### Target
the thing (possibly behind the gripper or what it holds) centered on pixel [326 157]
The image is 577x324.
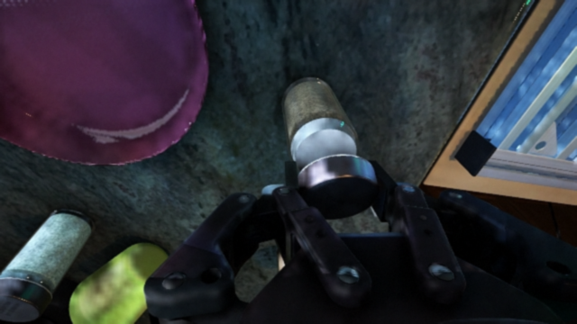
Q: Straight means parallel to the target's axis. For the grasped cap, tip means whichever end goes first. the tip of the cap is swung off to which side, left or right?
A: right
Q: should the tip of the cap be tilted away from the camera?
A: yes
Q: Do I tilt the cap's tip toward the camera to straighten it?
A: No.
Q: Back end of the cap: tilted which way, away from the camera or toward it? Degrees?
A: Away from the camera, 13°
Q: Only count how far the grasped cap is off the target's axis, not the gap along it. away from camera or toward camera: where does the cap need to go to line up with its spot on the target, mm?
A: toward camera, 8.7 mm
